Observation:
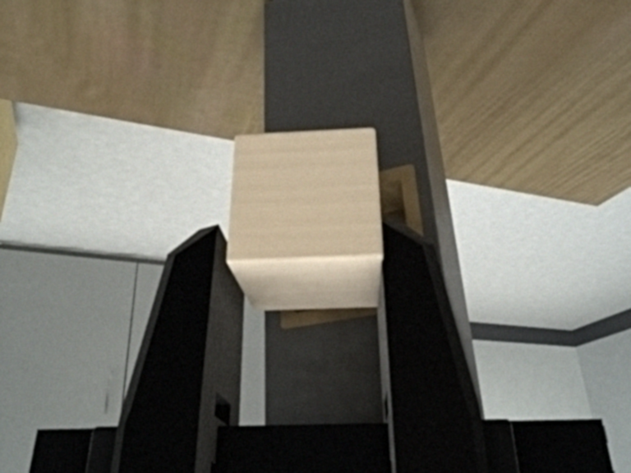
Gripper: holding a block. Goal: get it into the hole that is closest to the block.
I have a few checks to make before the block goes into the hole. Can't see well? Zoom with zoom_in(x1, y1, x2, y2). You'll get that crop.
zoom_in(170, 110, 530, 470)
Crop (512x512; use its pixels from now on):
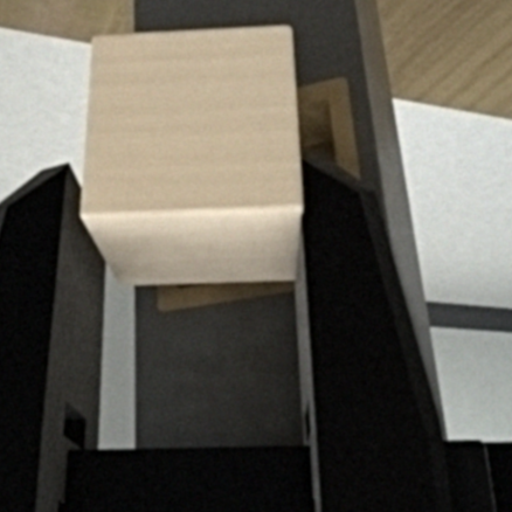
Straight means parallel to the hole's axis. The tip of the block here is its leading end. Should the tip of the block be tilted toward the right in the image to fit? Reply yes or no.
yes
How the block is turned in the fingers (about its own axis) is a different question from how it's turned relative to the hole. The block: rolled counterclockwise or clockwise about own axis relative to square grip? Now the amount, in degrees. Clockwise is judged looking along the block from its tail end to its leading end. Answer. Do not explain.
clockwise, 0.1°
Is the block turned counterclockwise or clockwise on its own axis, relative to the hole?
clockwise
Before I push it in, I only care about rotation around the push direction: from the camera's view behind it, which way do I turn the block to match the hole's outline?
Counterclockwise
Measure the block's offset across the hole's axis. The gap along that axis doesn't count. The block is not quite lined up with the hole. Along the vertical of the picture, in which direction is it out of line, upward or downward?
Downward
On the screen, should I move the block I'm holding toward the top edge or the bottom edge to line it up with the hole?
top
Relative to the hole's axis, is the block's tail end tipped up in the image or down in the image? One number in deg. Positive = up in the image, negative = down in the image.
0.9
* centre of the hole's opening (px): (253, 192)
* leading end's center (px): (207, 201)
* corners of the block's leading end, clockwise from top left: (124, 129), (289, 122), (298, 281), (118, 286)
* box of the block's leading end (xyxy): [118, 122, 298, 286]
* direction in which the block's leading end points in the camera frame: [0.08, 0.43, 0.90]
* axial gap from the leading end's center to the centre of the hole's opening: 18.3 mm
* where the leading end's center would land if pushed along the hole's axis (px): (244, 238)
